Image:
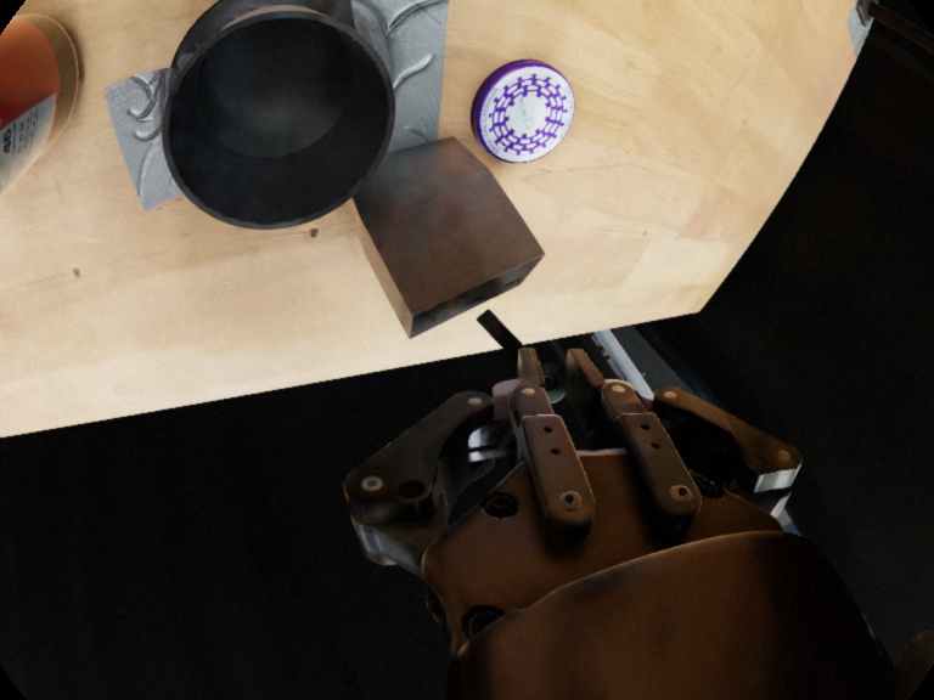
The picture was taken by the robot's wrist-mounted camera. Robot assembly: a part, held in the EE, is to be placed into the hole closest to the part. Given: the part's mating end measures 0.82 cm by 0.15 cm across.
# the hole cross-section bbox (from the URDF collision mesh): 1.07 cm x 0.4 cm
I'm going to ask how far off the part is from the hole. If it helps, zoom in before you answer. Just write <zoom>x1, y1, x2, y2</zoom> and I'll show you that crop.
<zoom>440, 270, 570, 400</zoom>
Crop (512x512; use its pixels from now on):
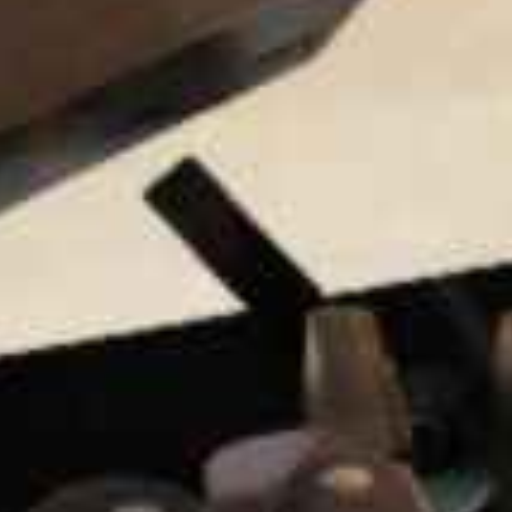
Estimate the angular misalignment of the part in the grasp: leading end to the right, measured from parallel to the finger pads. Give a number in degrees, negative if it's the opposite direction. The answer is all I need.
-43
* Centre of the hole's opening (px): (131, 123)
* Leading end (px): (163, 172)
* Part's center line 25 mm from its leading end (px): (310, 325)
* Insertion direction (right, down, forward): [-0.49, -0.87, 0.10]
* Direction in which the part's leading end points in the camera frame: [-0.68, -0.72, 0.11]
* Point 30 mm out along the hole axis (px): (256, 342)
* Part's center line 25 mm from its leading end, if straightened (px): (268, 356)
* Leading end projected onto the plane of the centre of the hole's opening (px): (133, 120)
